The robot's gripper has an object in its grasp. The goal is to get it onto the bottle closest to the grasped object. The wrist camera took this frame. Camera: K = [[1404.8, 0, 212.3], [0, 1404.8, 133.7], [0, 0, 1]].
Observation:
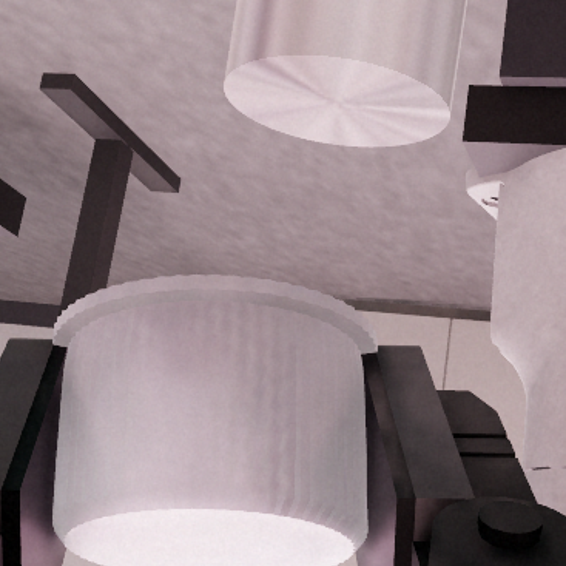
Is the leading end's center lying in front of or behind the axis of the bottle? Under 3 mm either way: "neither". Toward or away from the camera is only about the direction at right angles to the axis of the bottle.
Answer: neither

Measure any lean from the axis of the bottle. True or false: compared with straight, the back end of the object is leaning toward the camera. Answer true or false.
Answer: true

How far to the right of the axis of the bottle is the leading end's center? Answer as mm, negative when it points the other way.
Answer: -9

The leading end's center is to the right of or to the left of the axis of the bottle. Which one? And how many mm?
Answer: left, 9 mm

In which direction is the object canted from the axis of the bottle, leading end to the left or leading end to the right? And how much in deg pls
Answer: left, 8 degrees

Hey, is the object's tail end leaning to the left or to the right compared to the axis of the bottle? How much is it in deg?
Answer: right, 8 degrees
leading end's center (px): [215, 340]
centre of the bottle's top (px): [335, 105]
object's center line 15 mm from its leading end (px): [211, 478]
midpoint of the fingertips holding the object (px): [212, 448]
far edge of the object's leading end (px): [213, 394]
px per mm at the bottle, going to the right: 8.8
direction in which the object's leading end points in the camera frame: [0.03, -0.87, 0.50]
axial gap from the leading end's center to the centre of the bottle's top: 29 mm
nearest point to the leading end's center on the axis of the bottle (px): [298, 354]
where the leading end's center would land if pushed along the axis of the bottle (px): [257, 92]
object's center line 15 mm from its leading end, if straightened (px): [190, 481]
